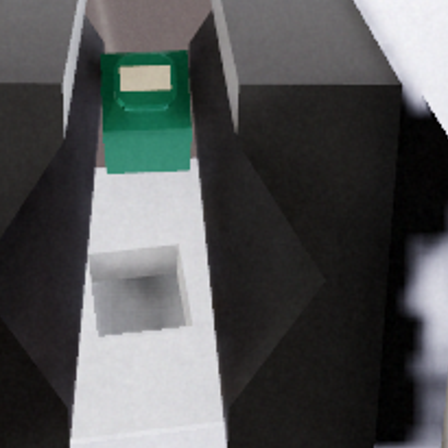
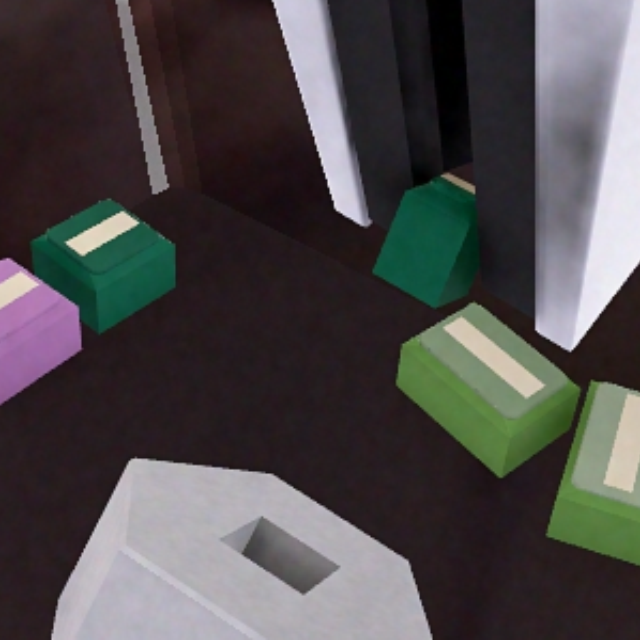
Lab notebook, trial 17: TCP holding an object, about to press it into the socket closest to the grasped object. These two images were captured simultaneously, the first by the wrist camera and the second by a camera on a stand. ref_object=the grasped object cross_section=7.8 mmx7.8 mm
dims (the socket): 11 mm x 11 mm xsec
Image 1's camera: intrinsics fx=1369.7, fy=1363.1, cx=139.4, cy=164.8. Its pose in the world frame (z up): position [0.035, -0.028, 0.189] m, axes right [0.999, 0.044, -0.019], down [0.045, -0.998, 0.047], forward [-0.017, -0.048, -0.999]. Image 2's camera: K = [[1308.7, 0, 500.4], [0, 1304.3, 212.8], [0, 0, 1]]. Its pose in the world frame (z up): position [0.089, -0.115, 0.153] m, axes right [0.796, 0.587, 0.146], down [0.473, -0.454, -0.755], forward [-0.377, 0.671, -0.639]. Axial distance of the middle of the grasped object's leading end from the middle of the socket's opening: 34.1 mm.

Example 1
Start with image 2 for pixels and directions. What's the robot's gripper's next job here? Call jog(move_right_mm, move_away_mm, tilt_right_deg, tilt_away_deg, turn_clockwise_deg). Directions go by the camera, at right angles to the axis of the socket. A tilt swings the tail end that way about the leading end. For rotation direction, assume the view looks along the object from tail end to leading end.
jog(0.3, 1.7, 5, 9, -5)
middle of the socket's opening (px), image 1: [139, 289]
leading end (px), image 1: [146, 135]
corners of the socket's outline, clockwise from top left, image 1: [87, 254], [179, 244], [193, 325], [98, 336]
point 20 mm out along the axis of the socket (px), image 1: [141, 198]
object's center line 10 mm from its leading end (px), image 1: [145, 87]
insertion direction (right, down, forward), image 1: [-0.01, 0.55, 0.83]
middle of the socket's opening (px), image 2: [281, 553]
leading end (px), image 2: [420, 284]
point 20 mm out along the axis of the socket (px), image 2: [364, 396]
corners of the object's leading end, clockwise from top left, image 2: [372, 272], [406, 261], [466, 295], [435, 308]
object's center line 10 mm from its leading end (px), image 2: [455, 199]
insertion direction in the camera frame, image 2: [-0.47, 0.88, 0.12]
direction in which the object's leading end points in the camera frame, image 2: [-0.38, 0.89, 0.27]
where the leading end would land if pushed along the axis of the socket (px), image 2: [275, 558]
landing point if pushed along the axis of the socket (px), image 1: [142, 302]
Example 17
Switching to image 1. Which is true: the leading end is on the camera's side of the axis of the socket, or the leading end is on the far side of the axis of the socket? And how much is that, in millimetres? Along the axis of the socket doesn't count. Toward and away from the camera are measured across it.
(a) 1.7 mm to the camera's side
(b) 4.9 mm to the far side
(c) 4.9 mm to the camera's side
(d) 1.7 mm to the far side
a
